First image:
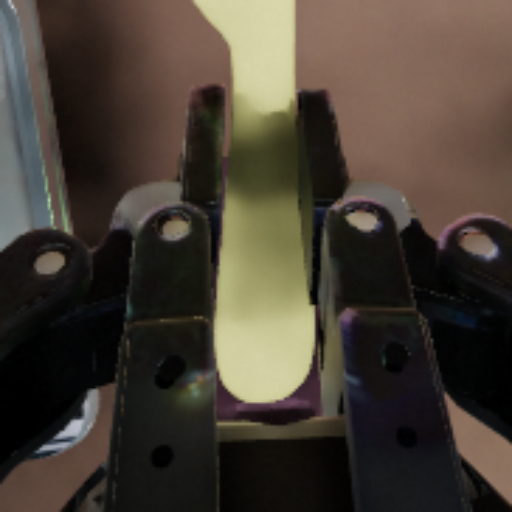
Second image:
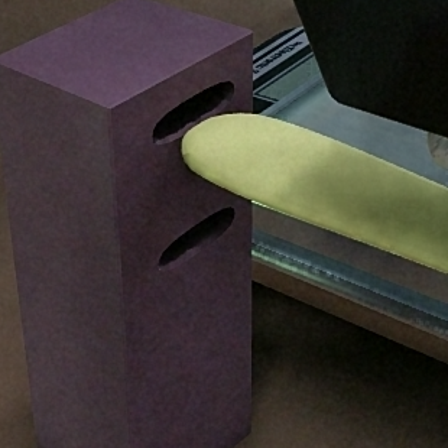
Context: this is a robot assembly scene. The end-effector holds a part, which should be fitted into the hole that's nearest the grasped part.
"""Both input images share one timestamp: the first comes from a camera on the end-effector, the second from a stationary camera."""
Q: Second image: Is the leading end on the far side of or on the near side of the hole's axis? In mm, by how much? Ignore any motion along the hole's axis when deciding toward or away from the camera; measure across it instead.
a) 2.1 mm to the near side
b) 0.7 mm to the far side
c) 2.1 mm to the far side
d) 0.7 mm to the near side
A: c
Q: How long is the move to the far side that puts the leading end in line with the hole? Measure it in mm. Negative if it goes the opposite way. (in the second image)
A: -2.1
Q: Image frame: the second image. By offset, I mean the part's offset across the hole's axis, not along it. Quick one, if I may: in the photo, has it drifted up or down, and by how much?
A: Down, 3.1 mm
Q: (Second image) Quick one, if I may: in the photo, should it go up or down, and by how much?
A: Up, 3.1 mm
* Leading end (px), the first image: (265, 399)
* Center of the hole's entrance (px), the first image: (264, 414)
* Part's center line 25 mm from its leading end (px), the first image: (265, 310)
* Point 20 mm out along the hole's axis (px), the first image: (265, 343)
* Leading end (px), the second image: (194, 129)
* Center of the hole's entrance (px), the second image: (194, 112)
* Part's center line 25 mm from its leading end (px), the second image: (303, 173)
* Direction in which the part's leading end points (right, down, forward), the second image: [-0.64, -0.30, 0.71]
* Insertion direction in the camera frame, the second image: [-0.64, -0.30, 0.71]
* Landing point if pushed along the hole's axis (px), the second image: (194, 129)
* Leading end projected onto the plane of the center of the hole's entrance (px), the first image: (265, 399)
